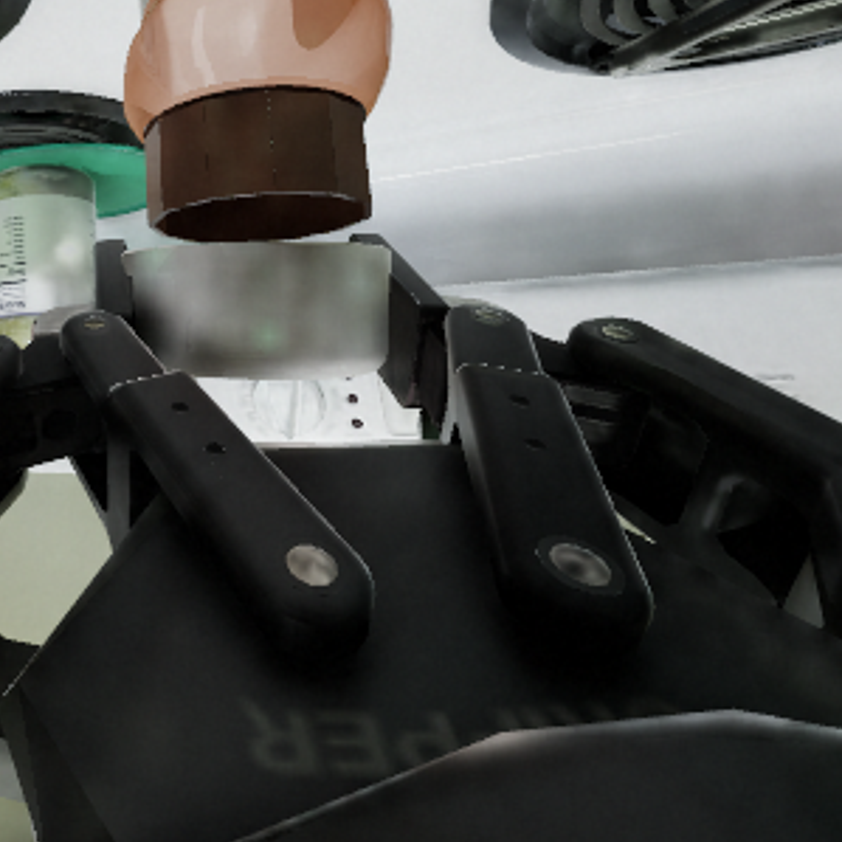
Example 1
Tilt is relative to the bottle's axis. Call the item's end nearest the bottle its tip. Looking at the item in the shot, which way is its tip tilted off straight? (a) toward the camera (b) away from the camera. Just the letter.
a
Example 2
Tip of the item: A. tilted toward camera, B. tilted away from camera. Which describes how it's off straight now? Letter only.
A
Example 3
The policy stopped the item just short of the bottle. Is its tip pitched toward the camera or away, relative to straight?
Its tip is pitched toward the camera.
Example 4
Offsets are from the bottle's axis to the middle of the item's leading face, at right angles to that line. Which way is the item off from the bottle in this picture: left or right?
left
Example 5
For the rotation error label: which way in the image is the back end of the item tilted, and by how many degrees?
Left, 2°
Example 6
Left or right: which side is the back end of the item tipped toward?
Left
